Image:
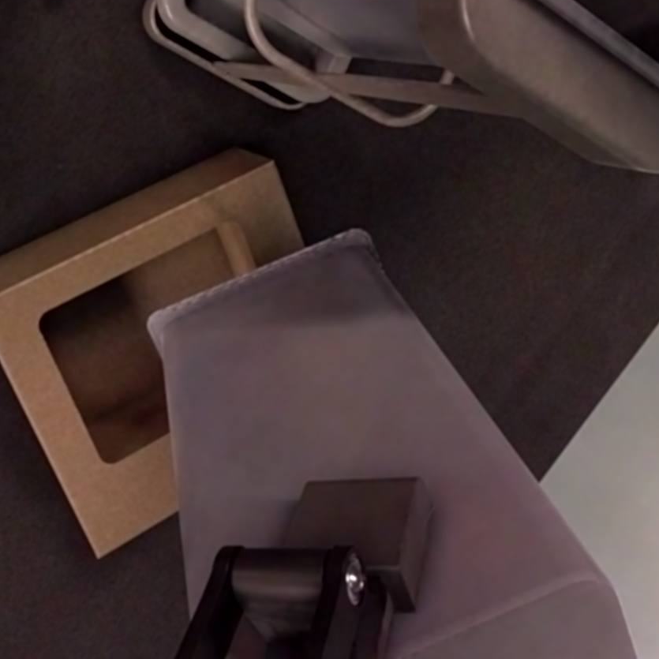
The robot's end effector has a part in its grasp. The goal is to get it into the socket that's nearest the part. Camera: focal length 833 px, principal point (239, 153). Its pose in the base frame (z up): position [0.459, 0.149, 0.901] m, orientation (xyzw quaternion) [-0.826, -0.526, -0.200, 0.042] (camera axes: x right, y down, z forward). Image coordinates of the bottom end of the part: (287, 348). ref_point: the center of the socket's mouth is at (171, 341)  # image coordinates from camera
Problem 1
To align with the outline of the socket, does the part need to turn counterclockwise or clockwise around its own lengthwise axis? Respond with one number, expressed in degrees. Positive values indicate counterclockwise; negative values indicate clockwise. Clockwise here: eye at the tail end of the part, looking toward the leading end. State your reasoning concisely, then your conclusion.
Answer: Across its leading end, its midline runs from (179, 393) to (394, 303)
Matched to the socket, that would run from (177, 390) to (395, 306)
So it's rolled about 2° counterclockwise
Final answer: -2
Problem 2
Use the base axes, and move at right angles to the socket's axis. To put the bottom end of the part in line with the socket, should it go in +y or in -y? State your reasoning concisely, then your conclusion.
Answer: Move right ≈ -23.1 mm, along [0.40, 0.92, 0.00]
Move down in the image ≈ 6.1 mm, along [0.92, -0.40, 0.00]
y: -23.1 × 0.92 + 6.1 × -0.4 = -23.7 mm
Final answer: -y
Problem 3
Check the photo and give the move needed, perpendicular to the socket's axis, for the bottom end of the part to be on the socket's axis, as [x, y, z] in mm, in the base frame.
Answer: [-3.5, -23.7, 0.0]
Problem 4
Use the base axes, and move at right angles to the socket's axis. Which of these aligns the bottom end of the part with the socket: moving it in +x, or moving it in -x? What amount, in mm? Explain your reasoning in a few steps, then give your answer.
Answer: Move right ≈ -23.1 mm, along [0.40, 0.92, 0.00]
Move down in the image ≈ 6.1 mm, along [0.92, -0.40, 0.00]
x: -23.1 × 0.4 + 6.1 × 0.92 = -3.6 mm
Final answer: -x, 3.6 mm
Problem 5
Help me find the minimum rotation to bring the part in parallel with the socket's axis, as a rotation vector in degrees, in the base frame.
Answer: [-16, 0, 0]
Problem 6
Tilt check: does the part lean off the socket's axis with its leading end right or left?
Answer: Right
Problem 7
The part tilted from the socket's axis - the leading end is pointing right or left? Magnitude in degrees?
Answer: Right, 14 deg
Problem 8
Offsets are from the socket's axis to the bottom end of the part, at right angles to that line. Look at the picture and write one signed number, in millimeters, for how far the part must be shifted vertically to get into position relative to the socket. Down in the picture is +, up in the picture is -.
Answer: +6.1 mm
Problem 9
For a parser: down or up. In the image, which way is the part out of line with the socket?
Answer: up
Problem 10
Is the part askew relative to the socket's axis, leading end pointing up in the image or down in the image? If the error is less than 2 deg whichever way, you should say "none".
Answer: Up
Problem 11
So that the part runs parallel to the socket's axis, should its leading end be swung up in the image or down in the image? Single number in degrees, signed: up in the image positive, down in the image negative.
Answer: -6
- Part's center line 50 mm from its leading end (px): (330, 459)
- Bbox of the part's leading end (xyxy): [142, 222, 422, 467]
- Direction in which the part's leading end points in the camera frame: [-0.13, -0.25, 0.96]
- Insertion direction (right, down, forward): [-0.38, -0.14, 0.92]
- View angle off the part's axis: 30 deg
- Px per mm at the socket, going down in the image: 3.2
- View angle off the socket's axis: 27 deg
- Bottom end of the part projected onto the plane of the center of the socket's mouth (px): (243, 312)
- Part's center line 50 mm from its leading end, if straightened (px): (385, 430)
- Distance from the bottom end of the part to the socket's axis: 23.9 mm
